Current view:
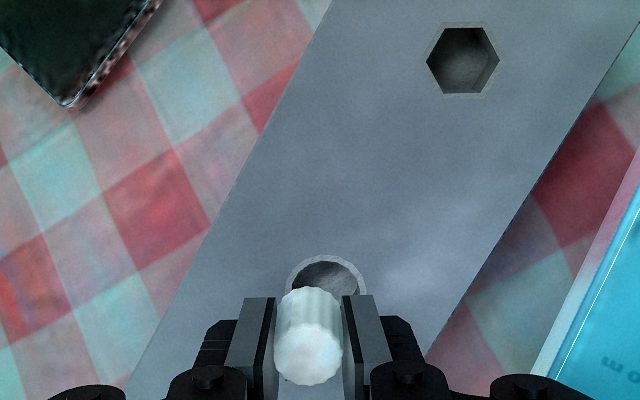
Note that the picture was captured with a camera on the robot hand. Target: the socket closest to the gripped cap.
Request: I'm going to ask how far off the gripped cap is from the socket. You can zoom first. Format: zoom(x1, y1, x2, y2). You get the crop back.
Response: zoom(190, 190, 390, 390)
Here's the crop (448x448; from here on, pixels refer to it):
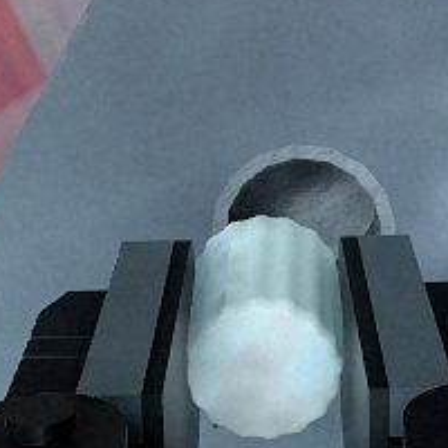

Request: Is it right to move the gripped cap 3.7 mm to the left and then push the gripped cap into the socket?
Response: Not yet. That move goes the wrong way. Tilt the gripped cap's back end 4.0 degrees toward the viewer, pivoting on its leading end. Shift the gripped cap 3.7 mm to the right. Then push it straight in.

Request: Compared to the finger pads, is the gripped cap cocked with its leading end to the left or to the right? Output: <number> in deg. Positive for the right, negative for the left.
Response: 1.0

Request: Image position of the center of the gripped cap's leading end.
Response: (266, 280)

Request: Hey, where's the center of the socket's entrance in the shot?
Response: (303, 232)

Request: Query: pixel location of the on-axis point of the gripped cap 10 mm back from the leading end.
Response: (265, 327)

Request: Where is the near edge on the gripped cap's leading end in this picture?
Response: (269, 212)

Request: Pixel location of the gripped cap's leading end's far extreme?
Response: (264, 345)

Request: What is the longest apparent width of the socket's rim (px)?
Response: 156 px

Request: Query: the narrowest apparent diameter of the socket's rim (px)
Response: 144 px

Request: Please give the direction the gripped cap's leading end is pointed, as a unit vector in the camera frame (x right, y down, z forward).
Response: [0.00, -0.30, 0.95]

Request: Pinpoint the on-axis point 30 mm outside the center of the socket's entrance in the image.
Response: (301, 350)

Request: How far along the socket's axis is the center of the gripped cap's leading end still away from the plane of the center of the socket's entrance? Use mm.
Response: 14.3 mm

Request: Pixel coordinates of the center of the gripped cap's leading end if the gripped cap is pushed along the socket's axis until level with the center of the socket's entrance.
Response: (270, 229)

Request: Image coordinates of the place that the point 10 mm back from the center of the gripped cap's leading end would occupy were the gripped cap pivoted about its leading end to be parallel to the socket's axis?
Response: (263, 321)
